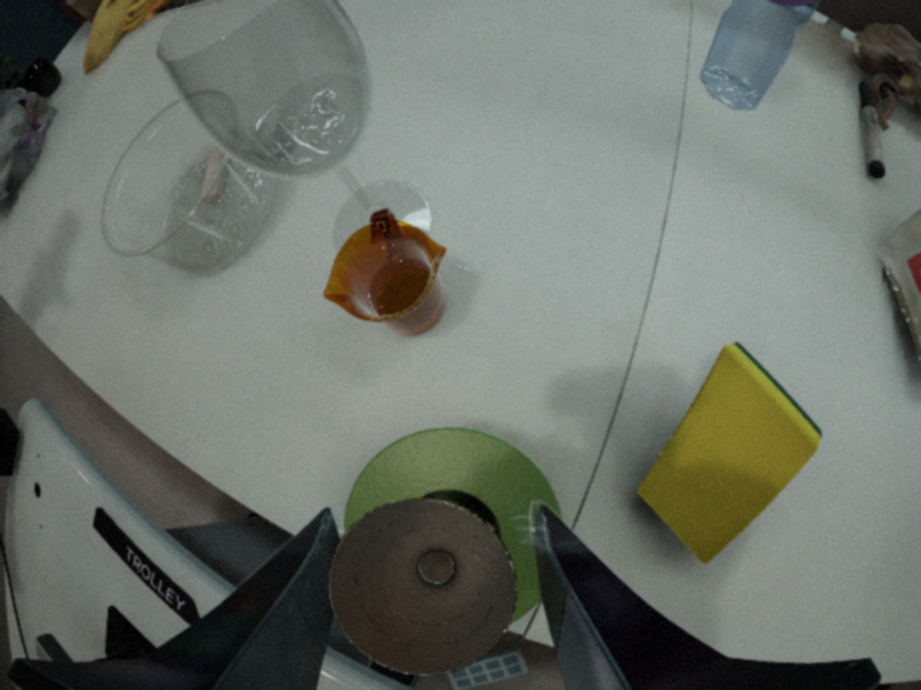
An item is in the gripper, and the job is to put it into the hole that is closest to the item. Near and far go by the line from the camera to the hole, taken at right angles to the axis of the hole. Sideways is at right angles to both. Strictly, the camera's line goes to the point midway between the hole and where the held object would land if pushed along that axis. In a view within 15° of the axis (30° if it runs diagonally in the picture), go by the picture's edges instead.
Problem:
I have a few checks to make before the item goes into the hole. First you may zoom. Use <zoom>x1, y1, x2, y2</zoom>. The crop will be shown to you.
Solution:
<zoom>290, 380, 600, 690</zoom>
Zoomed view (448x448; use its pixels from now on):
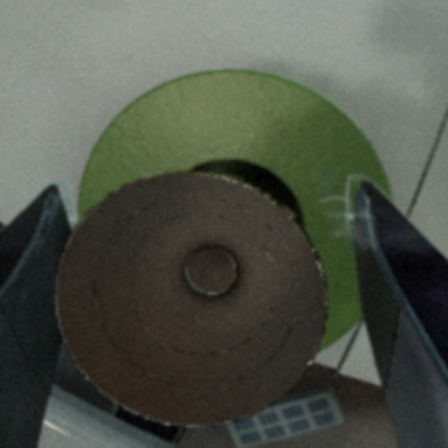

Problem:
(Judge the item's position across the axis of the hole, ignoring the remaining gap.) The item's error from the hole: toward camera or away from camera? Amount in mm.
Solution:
Away from camera, 3.4 mm.

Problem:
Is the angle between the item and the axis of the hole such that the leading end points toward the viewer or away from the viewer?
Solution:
away

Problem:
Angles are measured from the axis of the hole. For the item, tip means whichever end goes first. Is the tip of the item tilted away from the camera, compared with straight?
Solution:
Yes

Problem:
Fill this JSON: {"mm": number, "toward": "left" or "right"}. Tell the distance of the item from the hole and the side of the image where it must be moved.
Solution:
{"mm": 2.9, "toward": "left"}
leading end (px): (228, 246)
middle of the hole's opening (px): (229, 230)
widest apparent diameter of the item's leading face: 149 px
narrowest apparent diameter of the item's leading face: 141 px
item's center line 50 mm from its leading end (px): (219, 260)
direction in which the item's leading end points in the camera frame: [0.02, 0.39, 0.92]
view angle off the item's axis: 5.3 deg
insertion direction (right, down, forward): [0.14, 0.19, 0.97]

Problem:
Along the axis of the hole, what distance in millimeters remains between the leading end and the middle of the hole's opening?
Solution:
Can't tell exactly at this size: roughly 0 to 17 mm. A closer look would help.
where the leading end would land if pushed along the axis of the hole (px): (231, 241)
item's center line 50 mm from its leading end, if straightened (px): (198, 294)
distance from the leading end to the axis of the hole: 4.5 mm
